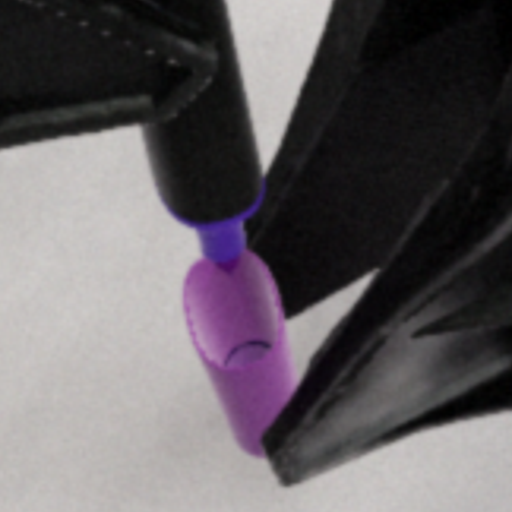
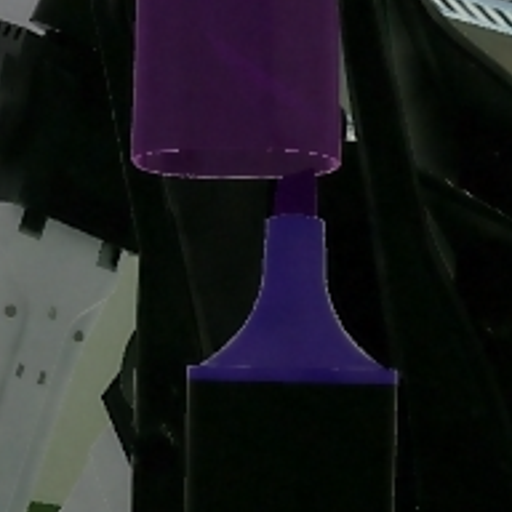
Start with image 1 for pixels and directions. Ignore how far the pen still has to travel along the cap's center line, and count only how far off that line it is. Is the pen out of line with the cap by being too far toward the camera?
No
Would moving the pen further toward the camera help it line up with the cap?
Yes
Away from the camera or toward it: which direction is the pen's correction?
Toward the camera.
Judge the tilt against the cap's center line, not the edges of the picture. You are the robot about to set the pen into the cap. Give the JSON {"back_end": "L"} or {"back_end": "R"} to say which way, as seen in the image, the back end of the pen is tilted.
{"back_end": "R"}
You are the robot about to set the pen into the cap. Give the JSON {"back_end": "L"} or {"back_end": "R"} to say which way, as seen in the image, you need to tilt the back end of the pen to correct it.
{"back_end": "L"}
